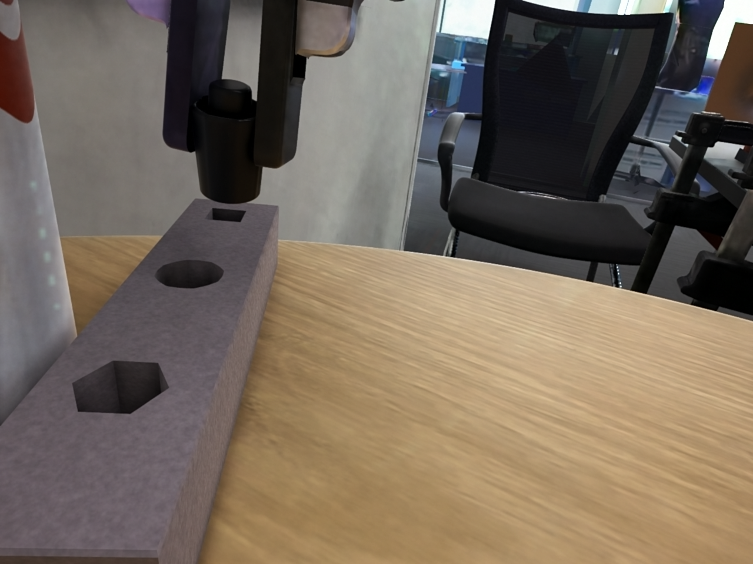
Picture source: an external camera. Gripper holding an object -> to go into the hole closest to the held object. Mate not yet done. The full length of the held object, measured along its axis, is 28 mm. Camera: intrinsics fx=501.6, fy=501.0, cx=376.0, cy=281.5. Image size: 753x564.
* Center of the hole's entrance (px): (190, 273)
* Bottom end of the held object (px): (230, 190)
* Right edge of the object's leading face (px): (260, 191)
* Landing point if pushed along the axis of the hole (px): (231, 272)
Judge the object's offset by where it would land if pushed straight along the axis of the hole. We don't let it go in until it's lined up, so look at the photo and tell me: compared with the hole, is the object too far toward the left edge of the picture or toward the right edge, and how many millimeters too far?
Toward the right edge, 11.4 mm
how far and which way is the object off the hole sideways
11.4 mm right
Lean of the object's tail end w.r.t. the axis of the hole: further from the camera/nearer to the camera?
Nearer
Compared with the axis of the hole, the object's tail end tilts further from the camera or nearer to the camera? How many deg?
Nearer, 10°
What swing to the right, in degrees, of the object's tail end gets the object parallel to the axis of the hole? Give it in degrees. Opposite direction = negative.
0
